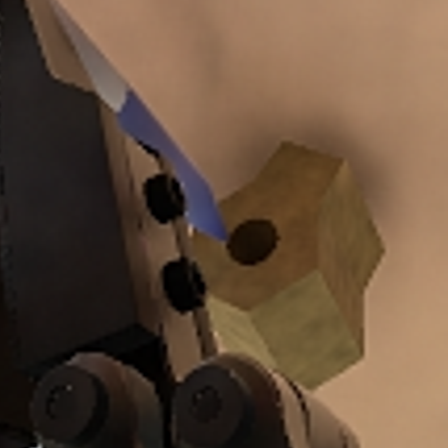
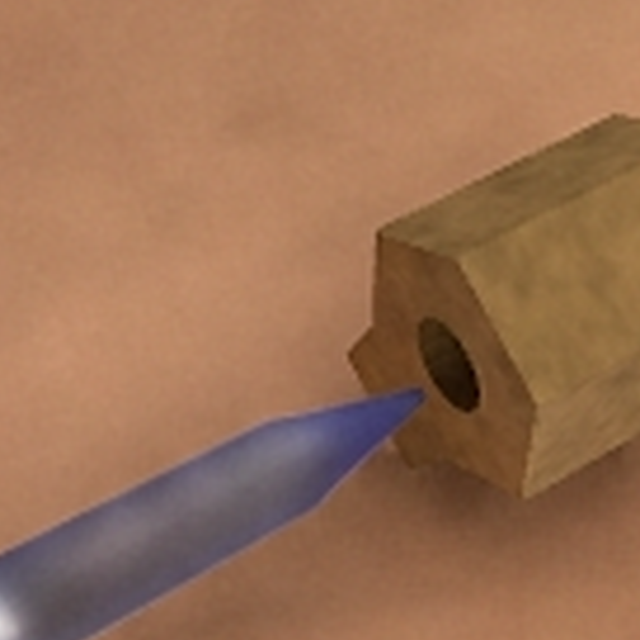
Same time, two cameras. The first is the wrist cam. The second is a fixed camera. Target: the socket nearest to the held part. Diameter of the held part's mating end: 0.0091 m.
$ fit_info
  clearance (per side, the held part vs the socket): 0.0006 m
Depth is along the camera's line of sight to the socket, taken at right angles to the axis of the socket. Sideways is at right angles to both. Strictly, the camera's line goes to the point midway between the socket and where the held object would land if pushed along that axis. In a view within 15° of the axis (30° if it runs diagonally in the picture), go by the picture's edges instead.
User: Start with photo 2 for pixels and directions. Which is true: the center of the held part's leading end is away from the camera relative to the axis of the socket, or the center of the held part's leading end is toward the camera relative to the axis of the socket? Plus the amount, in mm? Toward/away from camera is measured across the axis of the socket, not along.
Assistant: Toward, 4.1 mm
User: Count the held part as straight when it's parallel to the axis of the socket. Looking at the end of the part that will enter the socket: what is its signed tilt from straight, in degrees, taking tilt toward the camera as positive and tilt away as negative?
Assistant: -8°
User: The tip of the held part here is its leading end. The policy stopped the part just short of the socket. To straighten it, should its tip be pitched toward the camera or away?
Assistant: Its tip should be pitched toward the camera.
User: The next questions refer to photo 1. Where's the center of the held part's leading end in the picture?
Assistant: (225, 238)
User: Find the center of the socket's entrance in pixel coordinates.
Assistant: (252, 241)
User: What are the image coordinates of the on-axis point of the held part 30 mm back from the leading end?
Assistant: (150, 155)
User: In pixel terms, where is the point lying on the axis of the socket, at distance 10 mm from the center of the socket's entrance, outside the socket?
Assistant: (235, 210)
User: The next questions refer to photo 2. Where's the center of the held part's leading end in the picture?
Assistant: (421, 394)
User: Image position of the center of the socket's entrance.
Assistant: (447, 364)
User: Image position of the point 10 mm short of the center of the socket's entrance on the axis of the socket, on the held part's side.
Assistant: (363, 409)
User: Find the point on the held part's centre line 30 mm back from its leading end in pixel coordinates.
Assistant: (155, 538)
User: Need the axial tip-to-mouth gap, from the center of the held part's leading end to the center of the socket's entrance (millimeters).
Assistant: 5.7 mm
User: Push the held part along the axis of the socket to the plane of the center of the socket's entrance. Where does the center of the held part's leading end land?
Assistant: (469, 368)
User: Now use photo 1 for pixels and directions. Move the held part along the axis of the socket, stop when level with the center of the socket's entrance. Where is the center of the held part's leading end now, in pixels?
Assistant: (235, 255)
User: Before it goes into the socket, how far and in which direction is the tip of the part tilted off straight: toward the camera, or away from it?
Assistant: 4° away from the camera
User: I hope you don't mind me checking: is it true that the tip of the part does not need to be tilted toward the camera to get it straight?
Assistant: No
